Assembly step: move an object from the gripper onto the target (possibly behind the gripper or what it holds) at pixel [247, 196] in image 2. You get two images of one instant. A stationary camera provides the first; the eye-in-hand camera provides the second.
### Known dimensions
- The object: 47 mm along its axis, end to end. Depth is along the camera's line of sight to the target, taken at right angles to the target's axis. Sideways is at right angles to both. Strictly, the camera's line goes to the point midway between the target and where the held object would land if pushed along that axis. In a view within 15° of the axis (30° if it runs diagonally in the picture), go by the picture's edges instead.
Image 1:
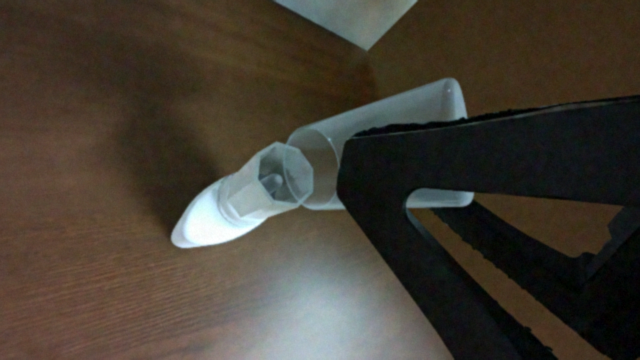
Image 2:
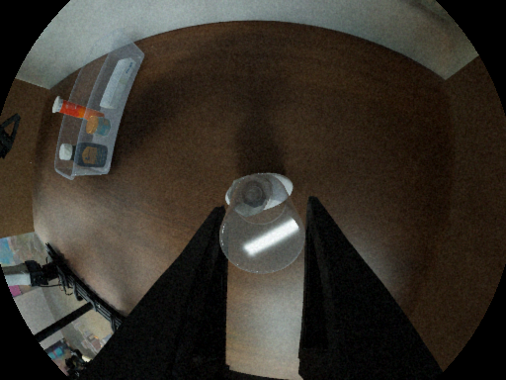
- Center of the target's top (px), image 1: (286, 173)
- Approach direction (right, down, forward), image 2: [0.16, -0.03, 0.99]
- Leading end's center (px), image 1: (315, 167)
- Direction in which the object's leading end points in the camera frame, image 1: [-0.75, 0.09, 0.65]
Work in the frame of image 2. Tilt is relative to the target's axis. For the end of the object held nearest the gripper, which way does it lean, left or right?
right
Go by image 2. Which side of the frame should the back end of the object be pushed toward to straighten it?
Left
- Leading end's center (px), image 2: (260, 200)
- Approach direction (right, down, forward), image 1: [-0.60, 0.27, 0.75]
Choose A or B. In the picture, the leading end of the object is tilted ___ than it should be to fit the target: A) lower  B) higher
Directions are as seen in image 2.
B
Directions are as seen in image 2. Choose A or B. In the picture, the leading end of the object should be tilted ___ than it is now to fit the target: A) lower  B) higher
A
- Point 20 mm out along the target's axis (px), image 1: (318, 154)
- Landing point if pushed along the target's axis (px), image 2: (261, 199)
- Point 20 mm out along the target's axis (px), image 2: (240, 198)
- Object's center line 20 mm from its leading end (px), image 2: (261, 213)
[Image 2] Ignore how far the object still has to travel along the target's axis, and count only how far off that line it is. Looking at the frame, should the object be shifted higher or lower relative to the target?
Higher
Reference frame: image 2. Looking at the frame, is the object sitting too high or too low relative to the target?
Too low
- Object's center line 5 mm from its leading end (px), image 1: (325, 165)
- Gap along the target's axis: 6 mm
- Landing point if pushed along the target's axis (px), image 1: (306, 172)
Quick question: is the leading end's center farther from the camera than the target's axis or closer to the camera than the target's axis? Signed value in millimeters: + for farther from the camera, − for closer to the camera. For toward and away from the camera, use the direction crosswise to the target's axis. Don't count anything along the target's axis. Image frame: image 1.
8
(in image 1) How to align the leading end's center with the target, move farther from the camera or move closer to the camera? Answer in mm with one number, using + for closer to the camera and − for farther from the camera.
8
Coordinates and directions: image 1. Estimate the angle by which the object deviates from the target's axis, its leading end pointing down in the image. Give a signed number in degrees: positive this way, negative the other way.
-14
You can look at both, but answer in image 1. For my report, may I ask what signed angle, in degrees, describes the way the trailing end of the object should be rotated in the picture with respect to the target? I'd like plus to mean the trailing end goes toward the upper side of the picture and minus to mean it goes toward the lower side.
+14°
